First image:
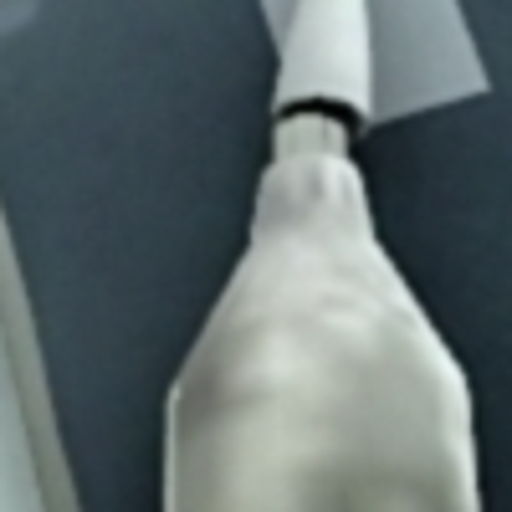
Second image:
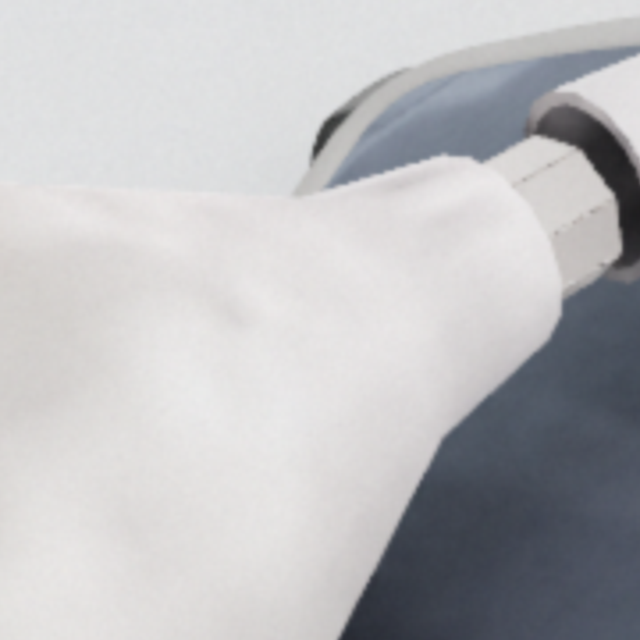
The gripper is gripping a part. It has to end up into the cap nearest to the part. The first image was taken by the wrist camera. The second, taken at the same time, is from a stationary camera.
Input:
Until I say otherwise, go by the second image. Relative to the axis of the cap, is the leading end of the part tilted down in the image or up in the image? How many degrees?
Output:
2.0° up

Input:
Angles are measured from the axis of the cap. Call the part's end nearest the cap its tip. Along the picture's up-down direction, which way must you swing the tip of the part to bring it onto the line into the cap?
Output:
Downward

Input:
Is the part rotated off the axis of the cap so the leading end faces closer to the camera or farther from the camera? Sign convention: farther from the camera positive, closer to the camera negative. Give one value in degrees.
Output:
6.0

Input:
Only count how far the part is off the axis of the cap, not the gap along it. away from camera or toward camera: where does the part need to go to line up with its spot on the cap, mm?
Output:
toward camera, 2 mm

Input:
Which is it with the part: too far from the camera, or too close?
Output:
Too far from the camera, 2 mm.
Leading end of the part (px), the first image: (309, 134)
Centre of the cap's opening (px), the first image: (320, 122)
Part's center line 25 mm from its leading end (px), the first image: (313, 270)
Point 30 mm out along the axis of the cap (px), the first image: (304, 288)
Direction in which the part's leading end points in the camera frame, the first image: [0.02, -0.85, 0.53]
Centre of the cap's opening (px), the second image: (591, 188)
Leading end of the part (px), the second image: (565, 208)
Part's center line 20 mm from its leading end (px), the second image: (375, 317)
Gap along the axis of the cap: 1 mm
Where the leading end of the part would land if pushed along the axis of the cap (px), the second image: (580, 200)
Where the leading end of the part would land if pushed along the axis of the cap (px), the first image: (310, 126)

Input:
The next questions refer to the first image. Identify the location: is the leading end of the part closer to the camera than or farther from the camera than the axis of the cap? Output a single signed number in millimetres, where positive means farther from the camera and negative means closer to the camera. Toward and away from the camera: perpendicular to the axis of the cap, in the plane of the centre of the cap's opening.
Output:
2

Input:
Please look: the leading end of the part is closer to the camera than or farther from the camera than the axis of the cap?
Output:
Farther
